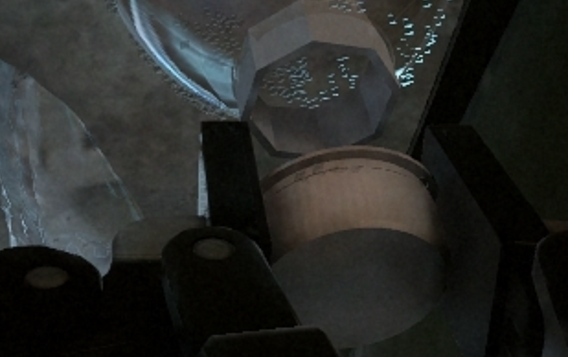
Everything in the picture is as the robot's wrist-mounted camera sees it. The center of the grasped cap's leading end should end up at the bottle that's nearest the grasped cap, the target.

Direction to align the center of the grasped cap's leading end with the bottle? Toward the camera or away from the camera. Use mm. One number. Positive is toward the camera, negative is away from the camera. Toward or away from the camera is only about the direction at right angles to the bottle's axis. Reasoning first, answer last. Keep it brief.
Leading end at (337, 217), bottle at (320, 104)
Gap along the axis ≈ 16.7 mm
Pushed straight on, it lands at (317, 142)
Its miss has a component of 35.4 px away from the camera
Scale that way ≈ 4.78 px/mm
Offset = 35.4 / 4.78 = 7.4 mm
=> 7.4
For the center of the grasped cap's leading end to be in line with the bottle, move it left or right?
right
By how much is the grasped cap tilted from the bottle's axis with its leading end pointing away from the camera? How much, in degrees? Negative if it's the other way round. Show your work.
Leading end at (337, 217)
10 mm back along its center line: (350, 270)
If it were straight, that would be at (350, 268)
The difference has a component of 2.3 px away from the camera
At about 4.73 px/mm, that's 2.3 / 4.73 = 0.5 mm
Its rear end leans asin(0.5 / 10) = 3° that way, so its leading end points toward the camera
=> -3
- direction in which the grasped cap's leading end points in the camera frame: [-0.08, -0.67, 0.73]
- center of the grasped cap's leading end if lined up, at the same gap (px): (340, 179)
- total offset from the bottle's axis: 7.6 mm
